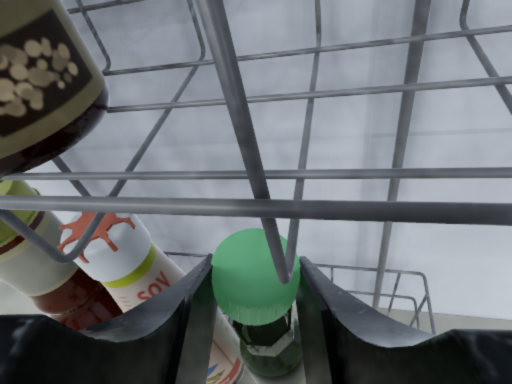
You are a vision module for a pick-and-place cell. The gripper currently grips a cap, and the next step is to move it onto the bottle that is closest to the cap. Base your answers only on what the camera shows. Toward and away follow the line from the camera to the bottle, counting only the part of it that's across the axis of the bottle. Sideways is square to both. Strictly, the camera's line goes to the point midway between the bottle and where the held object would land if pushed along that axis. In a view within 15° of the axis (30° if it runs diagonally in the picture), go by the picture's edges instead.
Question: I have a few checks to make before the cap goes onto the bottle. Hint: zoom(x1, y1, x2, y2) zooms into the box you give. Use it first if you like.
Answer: zoom(160, 204, 340, 384)
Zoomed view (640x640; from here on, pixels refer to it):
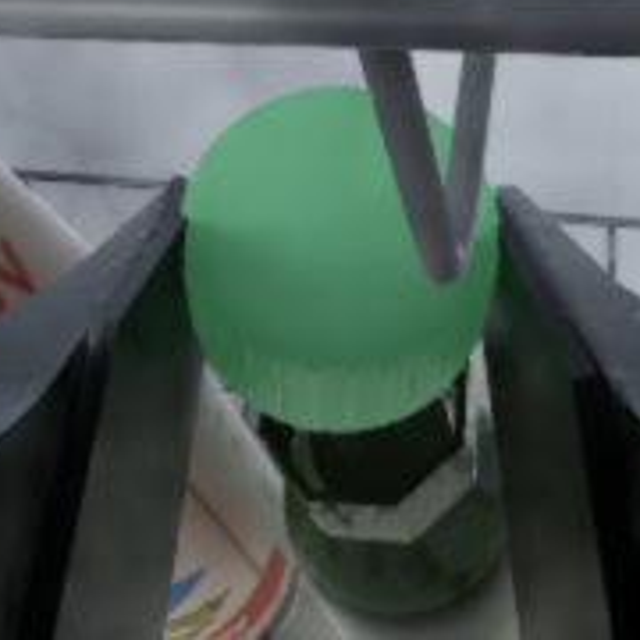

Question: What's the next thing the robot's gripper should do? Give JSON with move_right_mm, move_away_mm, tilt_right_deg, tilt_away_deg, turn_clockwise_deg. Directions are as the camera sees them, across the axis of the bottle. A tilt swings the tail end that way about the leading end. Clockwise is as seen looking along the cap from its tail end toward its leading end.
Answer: {"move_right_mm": -2.4, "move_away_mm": -1.1, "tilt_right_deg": -10, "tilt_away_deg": 5, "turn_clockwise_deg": 0}

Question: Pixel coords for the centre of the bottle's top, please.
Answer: [364, 394]

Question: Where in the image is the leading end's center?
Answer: [338, 284]

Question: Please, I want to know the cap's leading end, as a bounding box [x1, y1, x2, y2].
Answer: [189, 158, 487, 435]

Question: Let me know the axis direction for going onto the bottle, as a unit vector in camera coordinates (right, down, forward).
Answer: [0.19, 0.69, 0.70]

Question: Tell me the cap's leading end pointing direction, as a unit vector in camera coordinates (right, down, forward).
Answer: [-0.01, 0.70, 0.72]

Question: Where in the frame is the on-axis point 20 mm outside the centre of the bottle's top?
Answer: [337, 330]

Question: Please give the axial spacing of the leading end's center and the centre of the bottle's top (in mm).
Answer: 28.3 mm

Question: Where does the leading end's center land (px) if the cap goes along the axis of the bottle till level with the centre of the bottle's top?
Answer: [377, 380]

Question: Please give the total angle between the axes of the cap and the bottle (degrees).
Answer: 11 degrees
